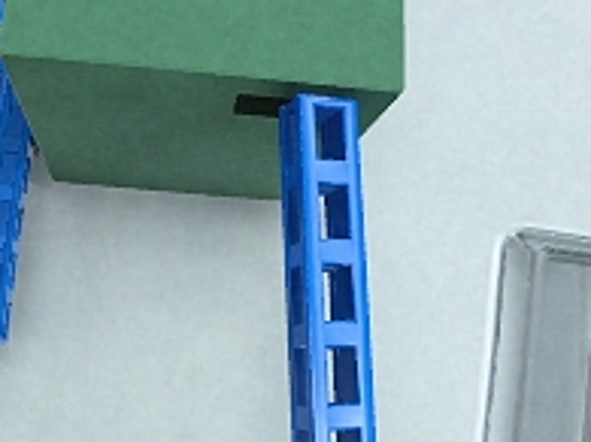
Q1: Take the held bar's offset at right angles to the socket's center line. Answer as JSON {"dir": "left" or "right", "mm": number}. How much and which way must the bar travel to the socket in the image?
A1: {"dir": "left", "mm": 7.0}

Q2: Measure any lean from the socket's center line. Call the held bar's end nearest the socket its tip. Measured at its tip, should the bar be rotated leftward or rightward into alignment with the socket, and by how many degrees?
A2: Rightward, 5°

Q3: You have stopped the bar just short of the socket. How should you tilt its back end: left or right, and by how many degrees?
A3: Left, 5°

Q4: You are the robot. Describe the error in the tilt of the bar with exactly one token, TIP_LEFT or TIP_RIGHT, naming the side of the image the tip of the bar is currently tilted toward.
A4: TIP_LEFT

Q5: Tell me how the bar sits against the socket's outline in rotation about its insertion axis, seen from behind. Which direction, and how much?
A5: Clockwise, 14 degrees

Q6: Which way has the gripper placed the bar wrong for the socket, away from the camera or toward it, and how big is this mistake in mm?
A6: Toward the camera, 5.6 mm.
